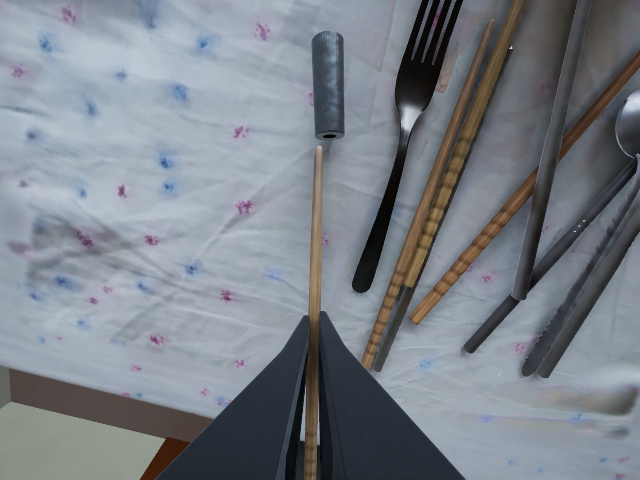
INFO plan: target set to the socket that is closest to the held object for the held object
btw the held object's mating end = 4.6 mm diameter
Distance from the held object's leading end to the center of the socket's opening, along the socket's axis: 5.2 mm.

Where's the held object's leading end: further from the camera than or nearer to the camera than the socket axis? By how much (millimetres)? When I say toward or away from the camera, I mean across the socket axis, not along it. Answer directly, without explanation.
Nearer, 5 mm
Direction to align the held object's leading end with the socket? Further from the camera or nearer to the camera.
Further
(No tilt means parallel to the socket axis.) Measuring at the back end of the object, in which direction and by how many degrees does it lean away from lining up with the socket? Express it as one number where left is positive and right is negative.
+3.7°
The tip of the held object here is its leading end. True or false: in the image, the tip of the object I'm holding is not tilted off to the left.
True
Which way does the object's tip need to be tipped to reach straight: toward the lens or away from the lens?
Toward the lens, by 3.7°.
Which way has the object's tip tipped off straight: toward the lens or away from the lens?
Away from the lens, by 3.7°.
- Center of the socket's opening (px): (329, 136)
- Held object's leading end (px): (318, 146)
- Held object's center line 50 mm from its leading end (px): (316, 256)
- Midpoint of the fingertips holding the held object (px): (314, 322)
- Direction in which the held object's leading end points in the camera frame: [0.03, -0.99, -0.16]
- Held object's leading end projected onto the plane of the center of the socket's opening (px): (318, 133)
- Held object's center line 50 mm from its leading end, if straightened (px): (322, 254)
